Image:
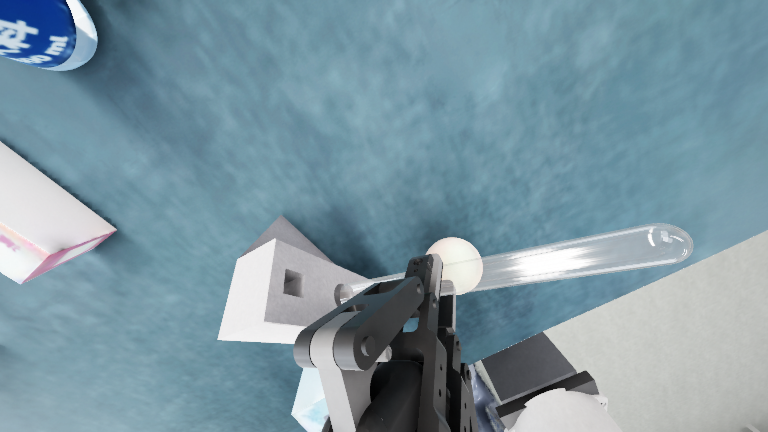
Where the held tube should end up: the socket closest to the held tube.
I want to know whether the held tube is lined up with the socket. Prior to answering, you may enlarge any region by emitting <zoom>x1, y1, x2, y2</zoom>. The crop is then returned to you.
<zoom>280, 260, 380, 360</zoom>
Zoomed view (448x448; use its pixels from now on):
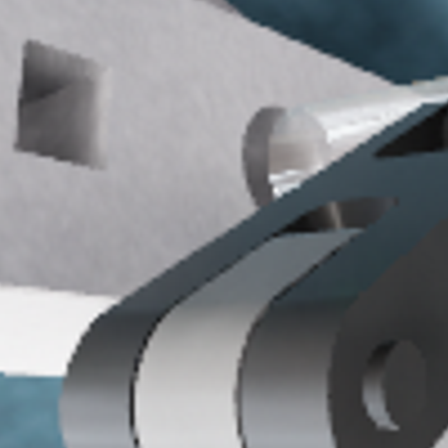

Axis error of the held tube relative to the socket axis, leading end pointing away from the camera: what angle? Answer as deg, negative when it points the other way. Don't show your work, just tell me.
3.4

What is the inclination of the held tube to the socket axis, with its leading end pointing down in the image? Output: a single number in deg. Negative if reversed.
-8.3

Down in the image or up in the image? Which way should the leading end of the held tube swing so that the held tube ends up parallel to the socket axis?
down
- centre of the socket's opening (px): [285, 168]
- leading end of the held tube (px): [301, 162]
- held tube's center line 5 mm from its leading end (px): [322, 158]
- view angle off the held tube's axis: 51.5°
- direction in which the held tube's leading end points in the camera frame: [-0.86, 0.28, 0.43]
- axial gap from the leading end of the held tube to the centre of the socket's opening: 3.9 mm
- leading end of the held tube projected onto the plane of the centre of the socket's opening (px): [285, 168]
